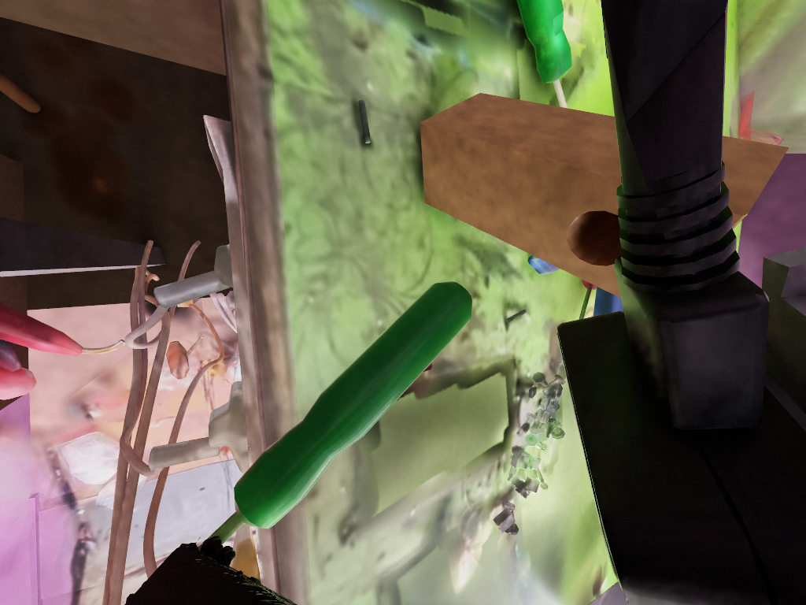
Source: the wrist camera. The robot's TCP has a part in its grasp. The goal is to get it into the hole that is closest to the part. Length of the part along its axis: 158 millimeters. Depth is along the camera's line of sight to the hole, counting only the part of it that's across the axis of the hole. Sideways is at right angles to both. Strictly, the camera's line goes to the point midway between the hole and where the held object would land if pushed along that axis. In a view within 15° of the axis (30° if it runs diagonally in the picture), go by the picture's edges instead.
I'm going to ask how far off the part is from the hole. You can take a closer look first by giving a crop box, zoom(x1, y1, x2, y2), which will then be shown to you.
zoom(270, 110, 710, 550)
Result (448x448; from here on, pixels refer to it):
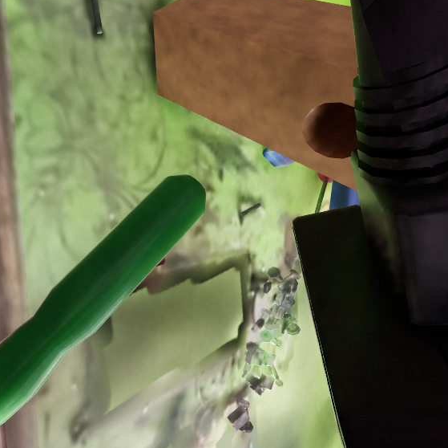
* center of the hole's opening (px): x=333, y=131
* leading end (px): x=193, y=186
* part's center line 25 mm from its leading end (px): x=140, y=240
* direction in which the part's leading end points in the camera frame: [0.70, -0.66, 0.28]
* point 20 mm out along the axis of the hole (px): x=298, y=168
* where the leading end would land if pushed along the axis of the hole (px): x=256, y=131
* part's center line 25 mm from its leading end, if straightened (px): x=137, y=234
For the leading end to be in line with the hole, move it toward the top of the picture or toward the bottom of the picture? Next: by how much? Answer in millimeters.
17.0 mm down
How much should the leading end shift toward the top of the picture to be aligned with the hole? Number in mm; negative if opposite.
-17.0
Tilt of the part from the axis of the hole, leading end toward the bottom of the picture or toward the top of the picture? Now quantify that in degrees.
3 degrees up
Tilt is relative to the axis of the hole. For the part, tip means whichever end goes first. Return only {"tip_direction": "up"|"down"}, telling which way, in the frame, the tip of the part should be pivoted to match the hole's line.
{"tip_direction": "down"}
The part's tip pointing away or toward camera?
toward
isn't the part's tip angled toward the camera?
yes
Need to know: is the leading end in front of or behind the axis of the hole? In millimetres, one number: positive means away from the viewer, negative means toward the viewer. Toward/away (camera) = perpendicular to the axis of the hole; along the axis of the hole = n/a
19.1
